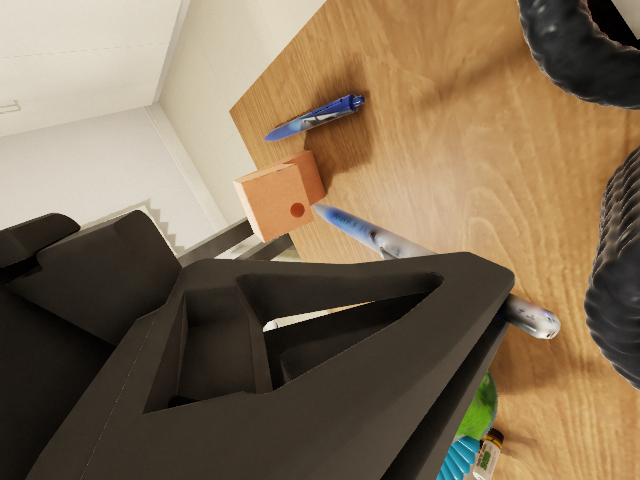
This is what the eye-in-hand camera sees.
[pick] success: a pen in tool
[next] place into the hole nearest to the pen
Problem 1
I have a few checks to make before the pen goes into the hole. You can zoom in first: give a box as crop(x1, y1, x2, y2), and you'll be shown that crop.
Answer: crop(270, 150, 370, 250)
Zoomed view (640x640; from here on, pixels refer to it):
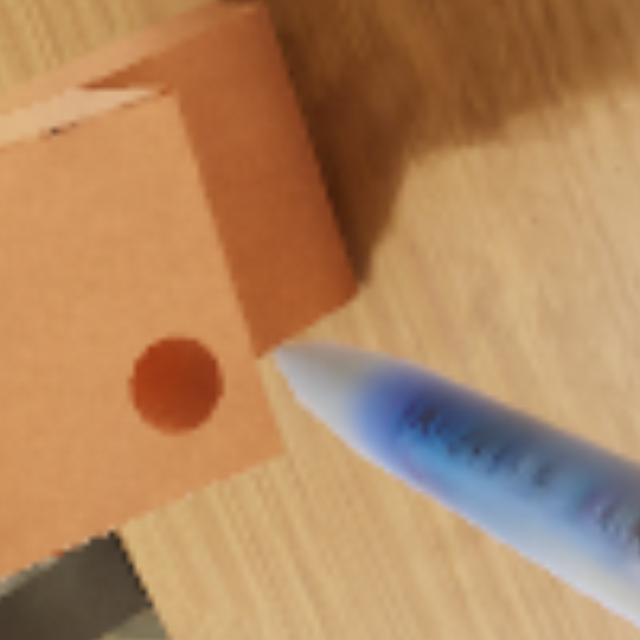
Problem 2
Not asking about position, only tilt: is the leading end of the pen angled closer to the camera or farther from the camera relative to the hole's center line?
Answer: Farther
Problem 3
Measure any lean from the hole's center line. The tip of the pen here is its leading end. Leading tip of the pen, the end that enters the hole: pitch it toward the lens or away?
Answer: Toward the lens
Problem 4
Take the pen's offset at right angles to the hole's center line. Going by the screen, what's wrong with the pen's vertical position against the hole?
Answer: It's high
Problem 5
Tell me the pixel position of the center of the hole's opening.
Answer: (177, 385)
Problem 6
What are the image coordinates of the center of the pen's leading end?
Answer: (282, 353)
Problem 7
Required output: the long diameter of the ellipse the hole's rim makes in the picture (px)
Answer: 99
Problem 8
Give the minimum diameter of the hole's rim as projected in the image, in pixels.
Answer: 91
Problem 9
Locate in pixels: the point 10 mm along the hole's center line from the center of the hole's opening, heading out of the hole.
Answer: (207, 396)
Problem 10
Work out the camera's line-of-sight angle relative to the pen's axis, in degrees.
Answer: 21
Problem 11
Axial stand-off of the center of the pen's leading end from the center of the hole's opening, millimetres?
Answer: 29.0 mm
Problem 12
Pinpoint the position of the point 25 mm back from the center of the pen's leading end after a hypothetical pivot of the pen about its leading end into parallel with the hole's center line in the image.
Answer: (391, 386)
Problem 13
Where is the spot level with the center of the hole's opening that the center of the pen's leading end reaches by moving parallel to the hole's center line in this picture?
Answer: (185, 324)
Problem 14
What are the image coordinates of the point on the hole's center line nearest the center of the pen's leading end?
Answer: (272, 422)
